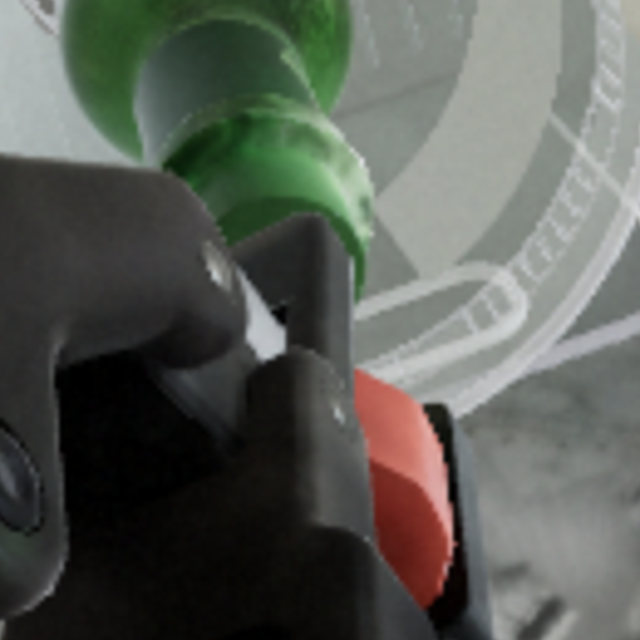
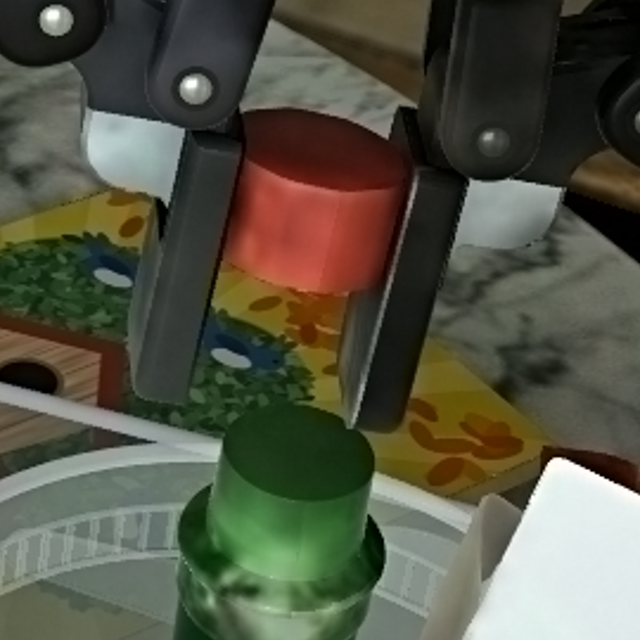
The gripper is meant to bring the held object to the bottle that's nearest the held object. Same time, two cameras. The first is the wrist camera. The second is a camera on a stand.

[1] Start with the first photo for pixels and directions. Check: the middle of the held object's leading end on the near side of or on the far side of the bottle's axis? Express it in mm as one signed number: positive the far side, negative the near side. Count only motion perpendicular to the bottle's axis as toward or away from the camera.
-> 5.3
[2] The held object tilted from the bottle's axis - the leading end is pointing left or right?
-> Right
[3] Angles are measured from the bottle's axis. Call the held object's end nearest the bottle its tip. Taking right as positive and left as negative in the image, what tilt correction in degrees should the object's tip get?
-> -10°
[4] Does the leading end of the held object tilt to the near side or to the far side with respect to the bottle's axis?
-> Far side
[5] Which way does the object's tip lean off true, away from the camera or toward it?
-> Away
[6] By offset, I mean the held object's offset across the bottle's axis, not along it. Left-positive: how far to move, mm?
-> -1.8 mm
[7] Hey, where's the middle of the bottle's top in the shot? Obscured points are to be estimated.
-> [278, 278]
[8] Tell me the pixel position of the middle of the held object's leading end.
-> [321, 466]
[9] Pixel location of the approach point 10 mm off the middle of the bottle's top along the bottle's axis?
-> [292, 320]
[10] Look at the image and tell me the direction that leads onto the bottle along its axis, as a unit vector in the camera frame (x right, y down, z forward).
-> [-0.19, -0.35, 0.92]
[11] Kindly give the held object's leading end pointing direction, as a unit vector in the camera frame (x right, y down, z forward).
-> [-0.01, -0.35, 0.94]
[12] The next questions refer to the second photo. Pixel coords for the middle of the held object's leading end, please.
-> [294, 249]
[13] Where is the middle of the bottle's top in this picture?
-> [298, 451]
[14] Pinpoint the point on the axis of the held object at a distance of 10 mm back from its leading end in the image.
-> [312, 179]
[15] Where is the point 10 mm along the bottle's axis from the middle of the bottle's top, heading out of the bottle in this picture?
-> [309, 391]
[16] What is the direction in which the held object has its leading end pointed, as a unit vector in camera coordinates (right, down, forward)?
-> [-0.20, 0.87, 0.46]
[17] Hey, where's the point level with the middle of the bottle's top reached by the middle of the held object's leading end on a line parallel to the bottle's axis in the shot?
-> [262, 433]
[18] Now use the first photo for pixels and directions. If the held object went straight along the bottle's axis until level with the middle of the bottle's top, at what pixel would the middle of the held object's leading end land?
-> [275, 322]
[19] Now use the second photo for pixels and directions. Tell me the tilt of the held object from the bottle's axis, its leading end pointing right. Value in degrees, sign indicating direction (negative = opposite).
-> -4
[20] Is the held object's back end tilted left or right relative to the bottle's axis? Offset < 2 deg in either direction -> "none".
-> Right
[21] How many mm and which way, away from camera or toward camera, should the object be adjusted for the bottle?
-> 2.3 mm toward the camera.
